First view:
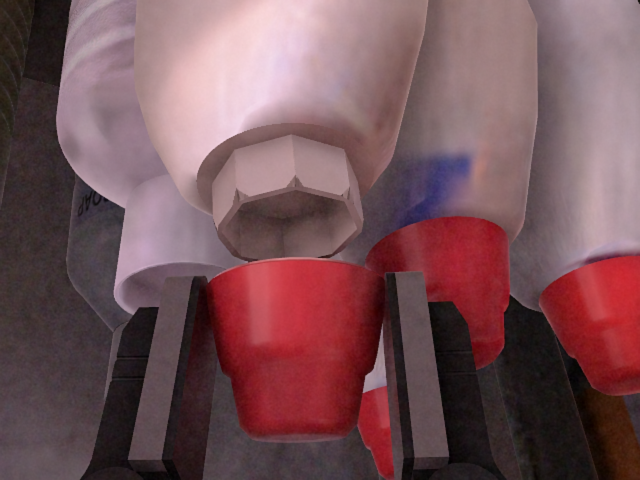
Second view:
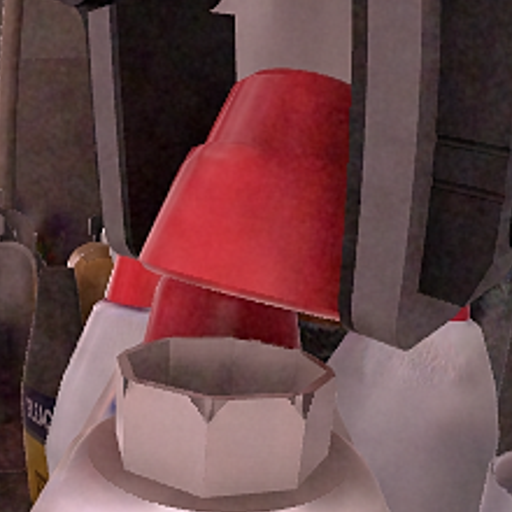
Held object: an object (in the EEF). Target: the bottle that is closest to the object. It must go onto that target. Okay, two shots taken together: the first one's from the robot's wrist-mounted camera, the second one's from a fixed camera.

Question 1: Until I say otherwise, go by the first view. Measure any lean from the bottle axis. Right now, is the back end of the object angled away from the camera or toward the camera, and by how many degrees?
Away from the camera, 10 degrees

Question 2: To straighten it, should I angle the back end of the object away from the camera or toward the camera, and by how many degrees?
Toward the camera, 10 degrees

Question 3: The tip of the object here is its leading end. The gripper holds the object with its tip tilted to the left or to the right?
The tip is tilted to the right.

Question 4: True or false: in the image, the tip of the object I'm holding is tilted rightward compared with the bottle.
True

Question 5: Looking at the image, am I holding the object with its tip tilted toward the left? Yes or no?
No

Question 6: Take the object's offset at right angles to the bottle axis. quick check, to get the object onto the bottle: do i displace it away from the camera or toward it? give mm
toward the camera, 7.7 mm

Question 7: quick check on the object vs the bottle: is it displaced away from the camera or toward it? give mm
away from the camera, 7.7 mm

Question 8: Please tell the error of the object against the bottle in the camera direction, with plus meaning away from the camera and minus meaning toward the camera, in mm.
+7.7 mm
